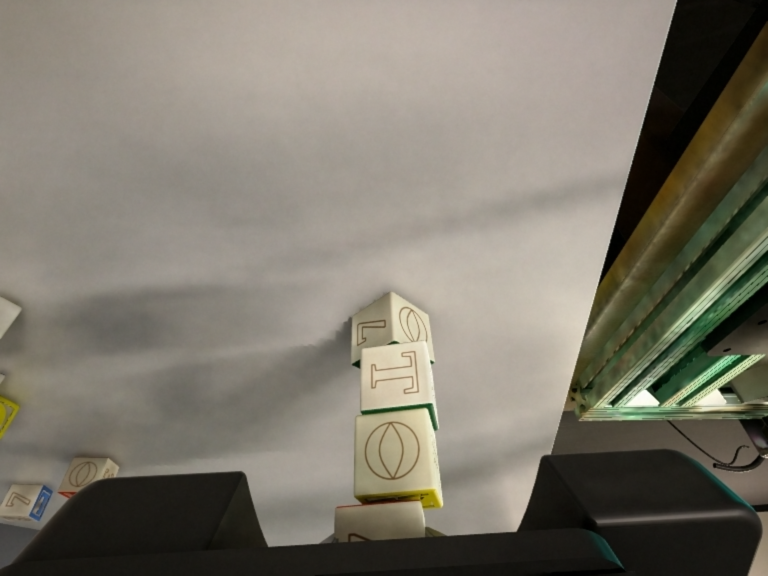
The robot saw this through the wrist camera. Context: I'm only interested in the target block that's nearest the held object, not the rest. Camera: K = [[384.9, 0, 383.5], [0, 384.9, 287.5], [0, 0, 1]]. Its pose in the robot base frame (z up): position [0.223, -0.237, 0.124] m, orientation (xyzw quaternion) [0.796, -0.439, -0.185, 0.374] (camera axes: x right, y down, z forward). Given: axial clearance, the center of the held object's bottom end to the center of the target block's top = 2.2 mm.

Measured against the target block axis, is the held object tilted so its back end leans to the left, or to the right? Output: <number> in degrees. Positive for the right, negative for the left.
+1
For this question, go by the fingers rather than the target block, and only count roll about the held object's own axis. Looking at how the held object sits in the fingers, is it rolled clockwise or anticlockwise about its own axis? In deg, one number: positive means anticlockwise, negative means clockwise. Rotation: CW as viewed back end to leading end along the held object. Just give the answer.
+8
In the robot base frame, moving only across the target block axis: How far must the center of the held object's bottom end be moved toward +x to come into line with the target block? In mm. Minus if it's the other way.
+4
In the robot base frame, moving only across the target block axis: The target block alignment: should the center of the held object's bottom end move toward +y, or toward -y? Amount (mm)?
-y, 6 mm
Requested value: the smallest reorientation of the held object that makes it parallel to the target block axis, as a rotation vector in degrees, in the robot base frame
[-1, 0, 0]
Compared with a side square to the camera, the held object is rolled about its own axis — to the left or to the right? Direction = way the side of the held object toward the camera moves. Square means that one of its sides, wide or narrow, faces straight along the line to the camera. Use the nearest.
left
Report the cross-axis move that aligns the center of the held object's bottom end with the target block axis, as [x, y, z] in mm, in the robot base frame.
[3.9, -5.9, 0.0]
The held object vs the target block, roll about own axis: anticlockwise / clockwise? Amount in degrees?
clockwise, 5°
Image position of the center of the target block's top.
(400, 503)
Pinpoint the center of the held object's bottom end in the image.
(382, 510)
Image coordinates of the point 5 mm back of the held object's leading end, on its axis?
(383, 526)
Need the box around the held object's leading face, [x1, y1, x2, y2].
[333, 498, 424, 521]
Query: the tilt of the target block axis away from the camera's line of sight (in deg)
79°
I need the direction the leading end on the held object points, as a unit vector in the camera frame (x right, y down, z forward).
[-0.06, -0.76, 0.65]
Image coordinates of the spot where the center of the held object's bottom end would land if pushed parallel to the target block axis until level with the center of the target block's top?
(382, 504)
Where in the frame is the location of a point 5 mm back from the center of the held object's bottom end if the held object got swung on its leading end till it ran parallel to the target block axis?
(382, 526)
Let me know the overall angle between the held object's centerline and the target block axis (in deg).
1°
